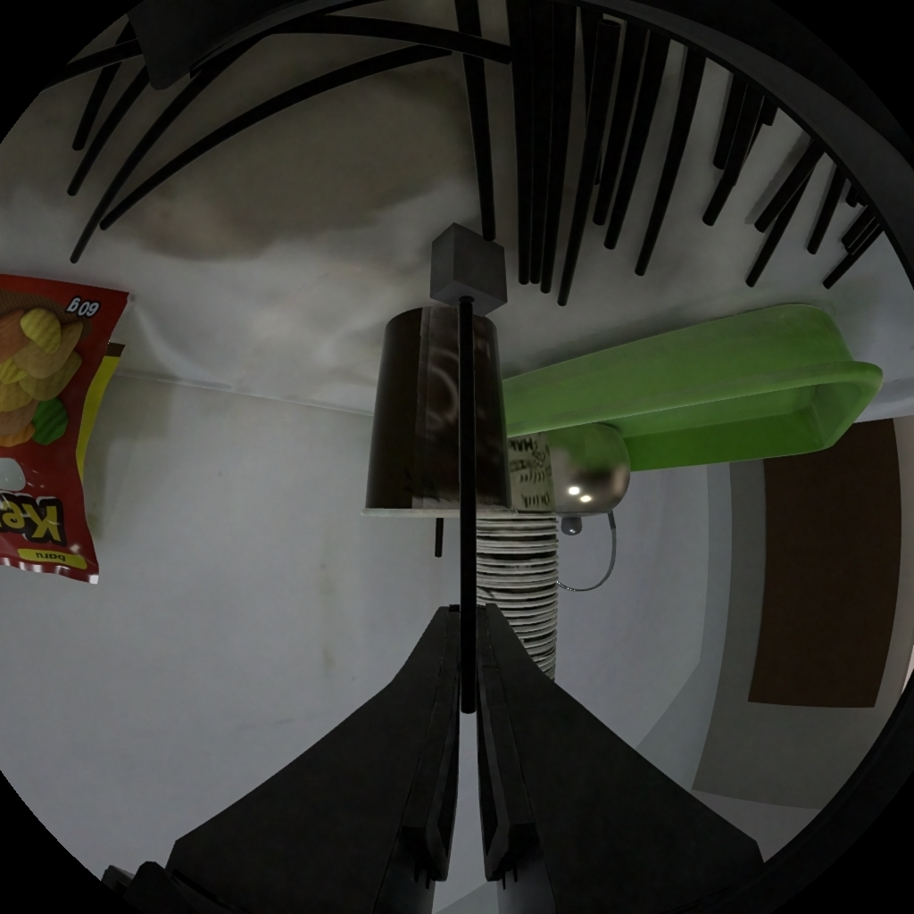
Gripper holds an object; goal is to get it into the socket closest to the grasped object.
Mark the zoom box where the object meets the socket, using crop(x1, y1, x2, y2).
crop(380, 250, 540, 410)
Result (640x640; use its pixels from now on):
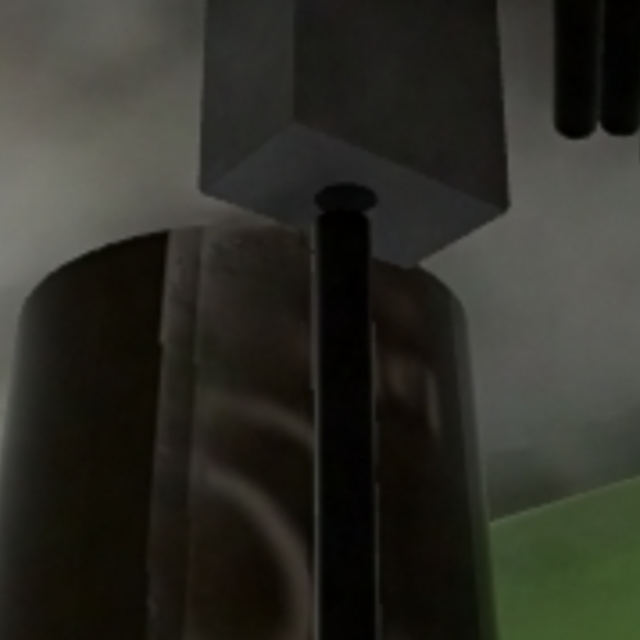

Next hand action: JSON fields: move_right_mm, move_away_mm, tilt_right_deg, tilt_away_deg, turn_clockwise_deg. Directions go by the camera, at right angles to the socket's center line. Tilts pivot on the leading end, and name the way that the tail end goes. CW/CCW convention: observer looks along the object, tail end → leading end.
{"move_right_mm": 0.3, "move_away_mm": 2.6, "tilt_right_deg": -1, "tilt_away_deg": 1, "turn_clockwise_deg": 0}

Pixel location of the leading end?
(341, 223)

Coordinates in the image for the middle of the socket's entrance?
(346, 199)

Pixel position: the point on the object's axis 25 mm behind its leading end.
(346, 538)

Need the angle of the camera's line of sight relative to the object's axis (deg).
58 deg

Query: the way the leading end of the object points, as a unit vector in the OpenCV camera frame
[-0.01, -0.99, 0.15]

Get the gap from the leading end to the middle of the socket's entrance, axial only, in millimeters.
4 mm

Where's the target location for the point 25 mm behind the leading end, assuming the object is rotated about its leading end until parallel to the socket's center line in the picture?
(343, 540)

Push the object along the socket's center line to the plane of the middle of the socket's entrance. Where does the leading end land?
(341, 182)
